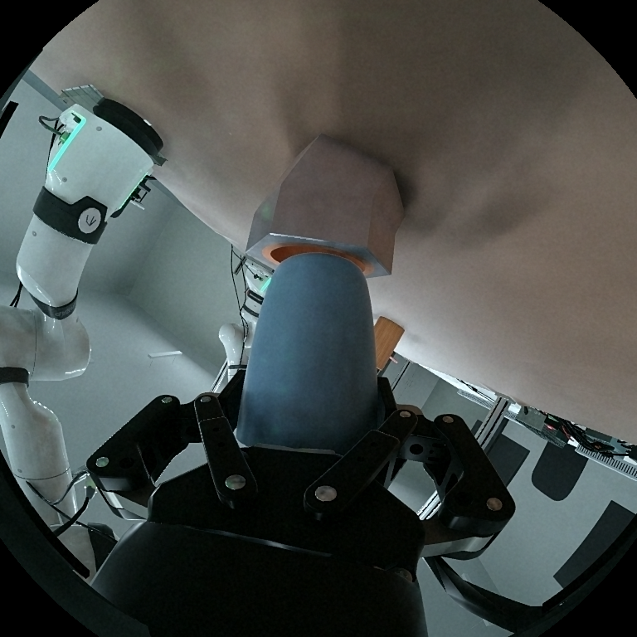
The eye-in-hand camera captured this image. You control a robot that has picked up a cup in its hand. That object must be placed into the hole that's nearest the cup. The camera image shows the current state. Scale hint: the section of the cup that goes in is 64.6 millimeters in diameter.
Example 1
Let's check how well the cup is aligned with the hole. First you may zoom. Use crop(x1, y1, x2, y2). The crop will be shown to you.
crop(210, 160, 570, 520)
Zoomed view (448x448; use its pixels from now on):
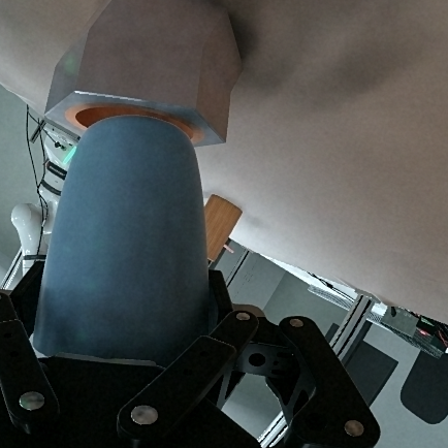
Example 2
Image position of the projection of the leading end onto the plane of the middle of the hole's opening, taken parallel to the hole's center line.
(140, 122)
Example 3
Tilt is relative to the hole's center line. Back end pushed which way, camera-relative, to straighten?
Away from the camera.
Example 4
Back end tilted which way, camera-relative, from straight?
Toward the camera.
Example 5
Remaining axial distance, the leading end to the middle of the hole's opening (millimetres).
7.4 mm
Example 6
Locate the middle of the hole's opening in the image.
(134, 127)
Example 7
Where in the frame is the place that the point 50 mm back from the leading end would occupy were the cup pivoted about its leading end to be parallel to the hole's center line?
(122, 233)
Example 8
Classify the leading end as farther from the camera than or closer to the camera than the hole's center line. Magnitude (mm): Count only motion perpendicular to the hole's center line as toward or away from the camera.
Closer, 12.3 mm
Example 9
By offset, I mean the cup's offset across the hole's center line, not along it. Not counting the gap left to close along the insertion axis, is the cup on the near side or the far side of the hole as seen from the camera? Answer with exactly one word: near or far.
near
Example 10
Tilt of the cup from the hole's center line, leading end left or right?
Left
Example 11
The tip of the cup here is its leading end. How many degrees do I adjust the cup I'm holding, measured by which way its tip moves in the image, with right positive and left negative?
4°
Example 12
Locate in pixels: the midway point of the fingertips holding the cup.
(127, 276)
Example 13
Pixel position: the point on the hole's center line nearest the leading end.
(132, 140)
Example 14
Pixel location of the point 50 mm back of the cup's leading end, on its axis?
(129, 233)
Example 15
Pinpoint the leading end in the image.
(137, 136)
